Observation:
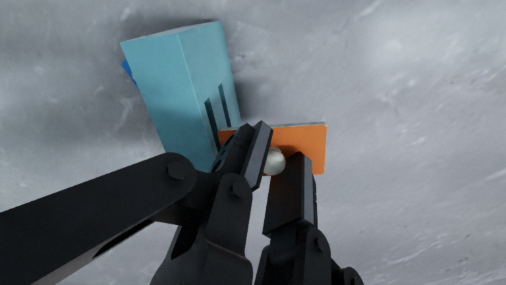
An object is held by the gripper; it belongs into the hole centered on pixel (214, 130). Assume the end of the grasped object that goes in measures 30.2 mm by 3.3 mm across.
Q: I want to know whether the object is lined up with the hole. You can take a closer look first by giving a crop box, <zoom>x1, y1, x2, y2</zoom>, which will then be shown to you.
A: <zoom>170, 50, 380, 260</zoom>
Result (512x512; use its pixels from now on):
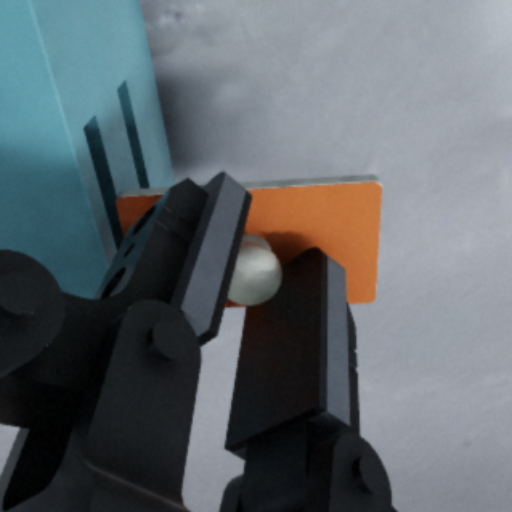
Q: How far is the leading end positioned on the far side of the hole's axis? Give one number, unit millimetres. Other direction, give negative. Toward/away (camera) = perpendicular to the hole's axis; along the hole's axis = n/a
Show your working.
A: Leading end at (129, 253), hole at (109, 195)
Gap along the axis ≈ 3.1 mm
Pushed straight in, it lands at (115, 253)
Its miss has a component of 3.3 px further from the camera
Scale that way ≈ 1.67 px/mm
Offset = 3.3 / 1.67 = 2.0 mm
Answer: +2.0
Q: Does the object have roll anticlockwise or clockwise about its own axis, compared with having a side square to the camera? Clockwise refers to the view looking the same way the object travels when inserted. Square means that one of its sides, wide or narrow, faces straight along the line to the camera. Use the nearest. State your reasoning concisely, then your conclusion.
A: Across its leading end, its midline runs from (115, 193) to (141, 305)
Square to the camera, that would run from (126, 185) to (131, 322)
So it's rolled about 34° anticlockwise
Answer: anticlockwise
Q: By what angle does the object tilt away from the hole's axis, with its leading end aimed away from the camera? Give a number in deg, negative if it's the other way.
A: -4
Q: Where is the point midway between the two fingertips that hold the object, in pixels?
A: (247, 266)
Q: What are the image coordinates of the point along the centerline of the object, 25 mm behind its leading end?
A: (242, 248)
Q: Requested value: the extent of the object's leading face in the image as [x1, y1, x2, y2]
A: [113, 189, 142, 310]
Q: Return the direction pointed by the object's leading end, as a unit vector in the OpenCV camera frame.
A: [-0.99, 0.05, 0.14]
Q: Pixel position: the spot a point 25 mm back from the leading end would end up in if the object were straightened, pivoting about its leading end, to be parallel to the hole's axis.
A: (241, 249)
